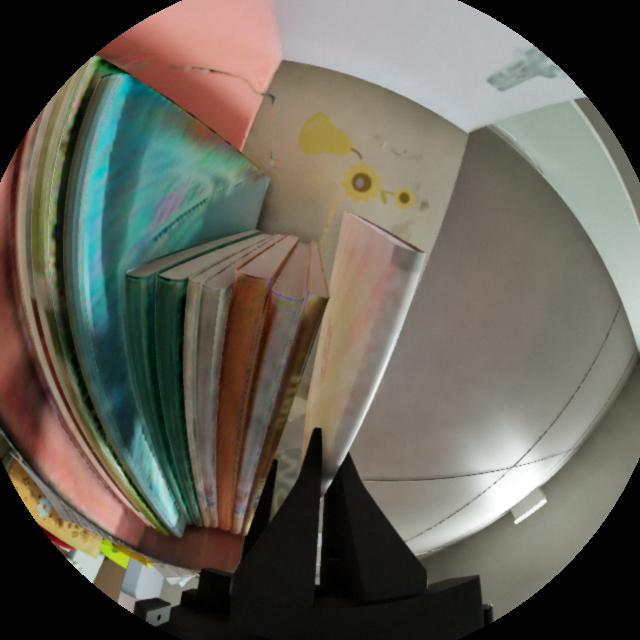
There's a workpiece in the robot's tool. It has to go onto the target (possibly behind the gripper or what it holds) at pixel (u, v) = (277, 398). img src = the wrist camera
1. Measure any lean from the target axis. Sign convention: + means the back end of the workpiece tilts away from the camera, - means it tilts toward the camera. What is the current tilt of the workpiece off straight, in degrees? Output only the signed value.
-8
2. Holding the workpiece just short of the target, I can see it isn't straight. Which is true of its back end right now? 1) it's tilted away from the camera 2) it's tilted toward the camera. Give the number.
2
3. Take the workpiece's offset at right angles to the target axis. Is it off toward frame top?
Yes
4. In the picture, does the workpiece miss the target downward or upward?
It misses upward in the picture.
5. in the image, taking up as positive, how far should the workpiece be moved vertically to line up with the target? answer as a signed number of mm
-18.3 mm
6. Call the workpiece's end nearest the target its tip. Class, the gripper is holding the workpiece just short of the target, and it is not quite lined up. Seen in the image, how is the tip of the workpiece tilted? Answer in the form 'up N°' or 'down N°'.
down 4°
